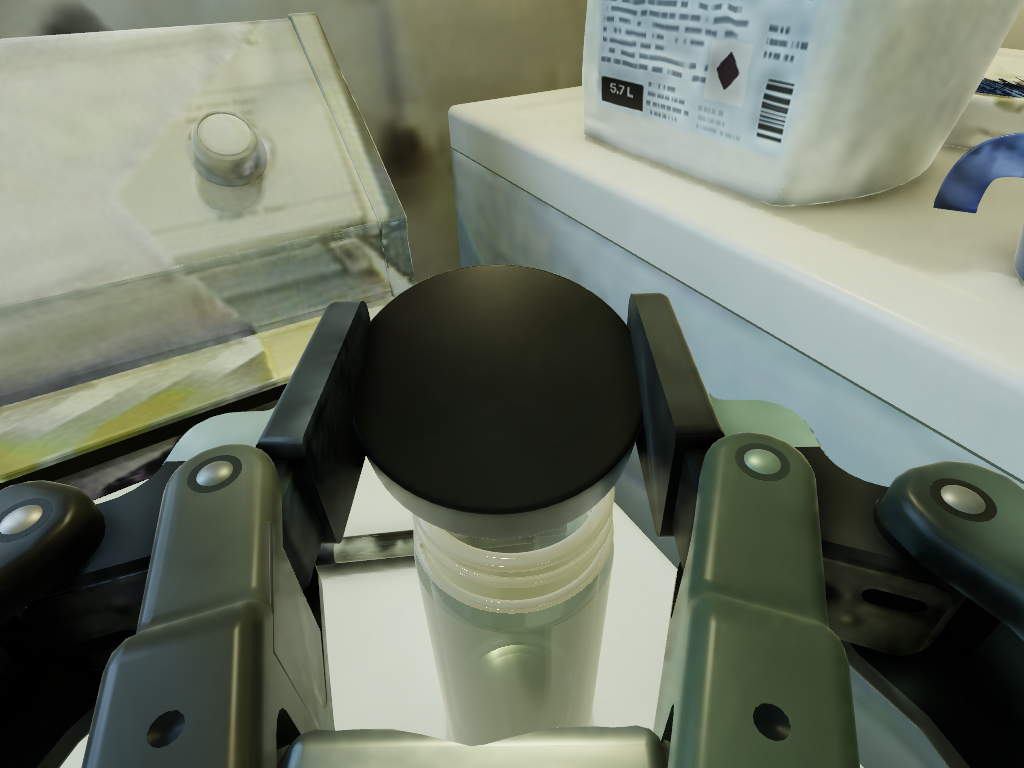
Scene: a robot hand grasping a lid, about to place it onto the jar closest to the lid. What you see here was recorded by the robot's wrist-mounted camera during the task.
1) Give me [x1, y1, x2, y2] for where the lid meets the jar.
[250, 278, 740, 768]
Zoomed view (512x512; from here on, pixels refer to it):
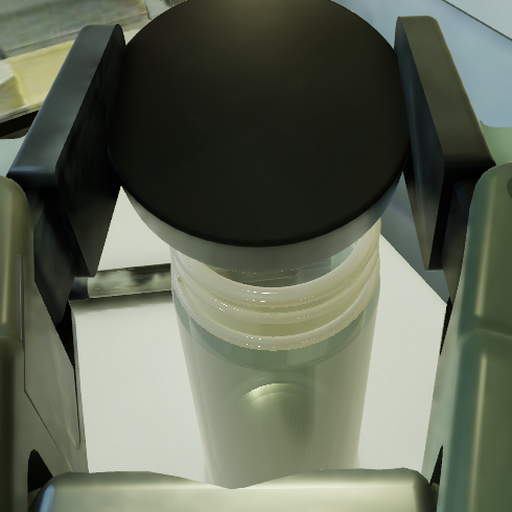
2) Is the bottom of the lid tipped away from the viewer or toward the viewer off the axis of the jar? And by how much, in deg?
away, 20 degrees
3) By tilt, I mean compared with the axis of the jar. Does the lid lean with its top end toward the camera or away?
toward
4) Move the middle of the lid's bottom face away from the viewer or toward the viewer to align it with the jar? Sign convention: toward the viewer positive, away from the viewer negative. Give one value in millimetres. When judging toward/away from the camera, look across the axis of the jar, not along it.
-2.6
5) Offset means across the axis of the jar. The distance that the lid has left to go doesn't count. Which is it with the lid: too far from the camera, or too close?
Too close to the camera, 2.6 mm.
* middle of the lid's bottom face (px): (259, 136)
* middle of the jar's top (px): (273, 210)
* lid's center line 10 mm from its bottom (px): (257, 106)
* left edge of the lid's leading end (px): (117, 143)
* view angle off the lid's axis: 30 degrees
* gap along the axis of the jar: 22.1 mm
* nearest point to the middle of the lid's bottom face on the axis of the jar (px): (270, 127)
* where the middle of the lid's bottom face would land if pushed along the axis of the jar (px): (264, 219)
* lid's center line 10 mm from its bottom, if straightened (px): (257, 91)
